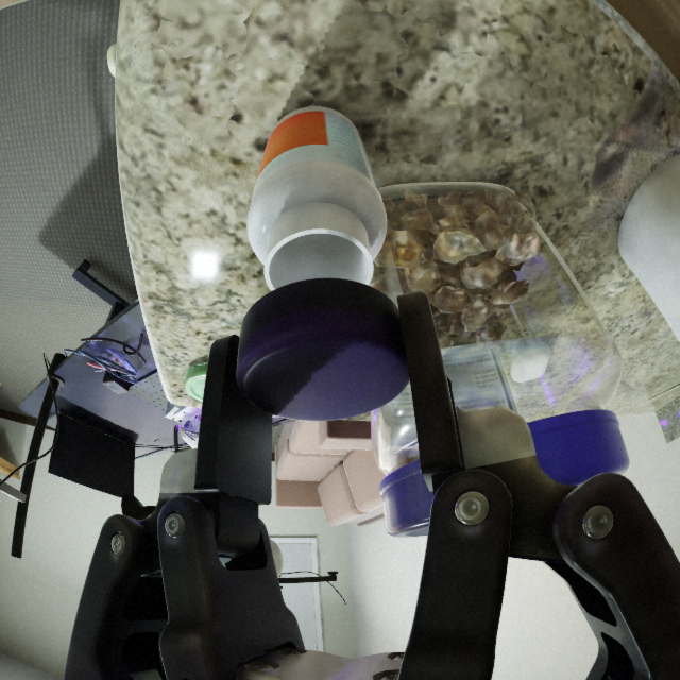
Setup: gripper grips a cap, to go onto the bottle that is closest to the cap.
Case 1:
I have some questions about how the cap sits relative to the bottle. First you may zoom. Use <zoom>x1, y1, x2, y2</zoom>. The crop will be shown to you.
<zoom>160, 210, 430, 480</zoom>
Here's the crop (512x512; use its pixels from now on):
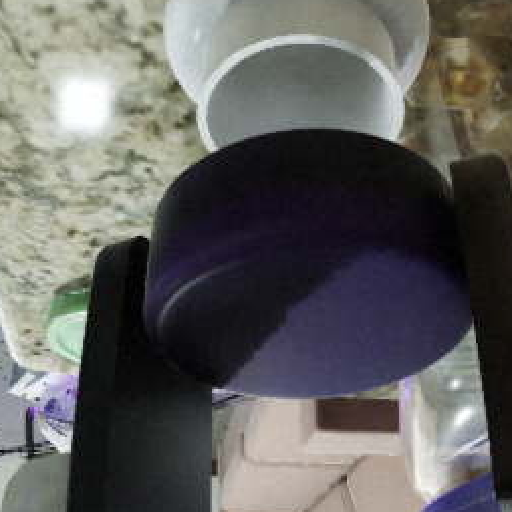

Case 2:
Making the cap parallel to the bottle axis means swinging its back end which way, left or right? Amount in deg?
left, 1.5°

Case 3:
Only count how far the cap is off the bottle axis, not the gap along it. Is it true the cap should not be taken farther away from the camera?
No

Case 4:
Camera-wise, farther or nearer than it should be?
Nearer

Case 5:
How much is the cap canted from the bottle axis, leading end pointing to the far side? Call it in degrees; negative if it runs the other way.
-0.3

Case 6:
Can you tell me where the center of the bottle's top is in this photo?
x=300, y=120

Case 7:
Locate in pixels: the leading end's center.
x=306, y=237

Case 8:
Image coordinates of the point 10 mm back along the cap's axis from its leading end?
x=311, y=303

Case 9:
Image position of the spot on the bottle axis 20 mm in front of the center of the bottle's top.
x=304, y=215

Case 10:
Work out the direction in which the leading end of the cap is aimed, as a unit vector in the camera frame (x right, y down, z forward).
[-0.09, -0.81, 0.59]

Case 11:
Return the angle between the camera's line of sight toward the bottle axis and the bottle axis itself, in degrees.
42.6°

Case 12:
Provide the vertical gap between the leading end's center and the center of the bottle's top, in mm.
28 mm

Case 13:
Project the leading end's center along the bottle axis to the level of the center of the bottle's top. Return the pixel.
x=301, y=97

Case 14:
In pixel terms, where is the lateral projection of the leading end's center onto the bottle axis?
x=306, y=259
